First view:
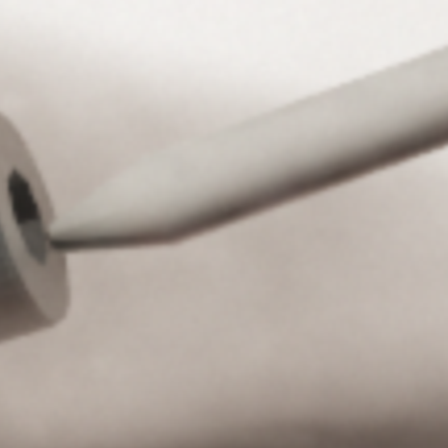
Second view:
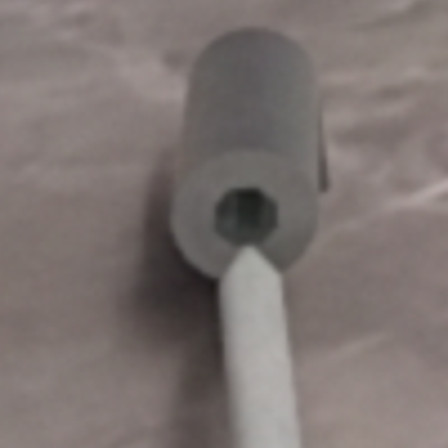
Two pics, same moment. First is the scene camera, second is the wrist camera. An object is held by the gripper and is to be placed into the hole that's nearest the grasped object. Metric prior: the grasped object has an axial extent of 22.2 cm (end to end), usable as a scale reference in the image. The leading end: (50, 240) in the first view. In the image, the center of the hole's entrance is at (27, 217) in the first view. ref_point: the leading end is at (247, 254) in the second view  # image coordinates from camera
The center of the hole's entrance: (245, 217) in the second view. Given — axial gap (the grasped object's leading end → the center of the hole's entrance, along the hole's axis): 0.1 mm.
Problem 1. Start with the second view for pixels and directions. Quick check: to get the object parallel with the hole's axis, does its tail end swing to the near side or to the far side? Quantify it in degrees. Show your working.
Leading end at (247, 254)
30 mm back along its center line: (261, 401)
If it were straight, that would be at (241, 397)
The difference has a component of 4.9 px to the far side
At about 9.55 px/mm, that's 4.9 / 9.55 = 0.5 mm
Its tail end leans asin(0.5 / 30) = 1° that way, so its leading end points to the near side
Final answer: Near side, 1°
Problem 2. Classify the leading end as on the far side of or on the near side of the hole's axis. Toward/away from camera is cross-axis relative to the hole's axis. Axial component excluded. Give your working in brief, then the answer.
The second view: leading end at (247, 254), hole at (245, 217)
The first view: leading end at (50, 240), hole at (27, 217)
Let g be the gap along the axis, d the offset away from the second view's camera, and s the offset to the right in the second view
s ≈ 0.4 mm
In the second view it looks 3.8 mm out along the axis: 0.42 g + 0.91 d = 3.8
In the first view it looks 1.0 mm out along the axis: 0.97 g + 0.21 d + 0.14 s = 1.0
Solving: g = 0.1 mm, d = 4.1 mm
Final answer: Far side
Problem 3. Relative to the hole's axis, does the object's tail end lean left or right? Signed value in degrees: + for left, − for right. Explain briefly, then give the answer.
Leading end at (247, 254)
30 mm back along its center line: (261, 401)
If it were straight, that would be at (241, 397)
The difference has a component of 20.0 px right
At about 10.95 px/mm, that's 20.0 / 10.95 = 1.8 mm
Its tail end leans asin(1.8 / 30) = 3° that way, so its leading end points left
Final answer: -3
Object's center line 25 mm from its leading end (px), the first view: (390, 116)
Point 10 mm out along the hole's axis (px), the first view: (164, 173)
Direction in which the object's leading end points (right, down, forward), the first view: [-0.93, 0.35, 0.13]
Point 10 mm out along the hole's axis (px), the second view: (243, 259)
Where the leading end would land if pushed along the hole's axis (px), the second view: (247, 253)
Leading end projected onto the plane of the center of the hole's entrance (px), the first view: (49, 241)
